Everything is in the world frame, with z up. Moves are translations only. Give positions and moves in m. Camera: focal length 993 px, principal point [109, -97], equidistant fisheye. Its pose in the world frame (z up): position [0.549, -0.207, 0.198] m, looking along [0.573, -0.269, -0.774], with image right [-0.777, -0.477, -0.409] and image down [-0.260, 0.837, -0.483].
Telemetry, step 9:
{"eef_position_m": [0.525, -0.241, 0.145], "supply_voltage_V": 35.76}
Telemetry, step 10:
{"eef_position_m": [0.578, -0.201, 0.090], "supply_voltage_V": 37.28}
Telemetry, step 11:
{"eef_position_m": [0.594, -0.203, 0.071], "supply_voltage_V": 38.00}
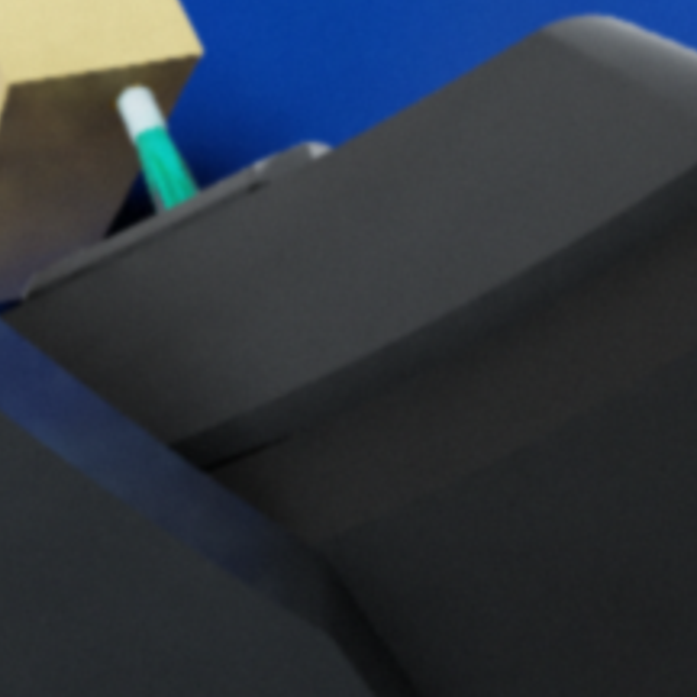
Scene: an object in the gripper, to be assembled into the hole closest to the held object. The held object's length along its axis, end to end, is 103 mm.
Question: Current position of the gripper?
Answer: [0.594, -0.203, 0.071]
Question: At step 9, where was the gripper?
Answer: [0.525, -0.241, 0.145]
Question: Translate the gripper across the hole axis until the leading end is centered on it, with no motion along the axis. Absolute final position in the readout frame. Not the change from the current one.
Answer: [0.595, -0.202, 0.066]
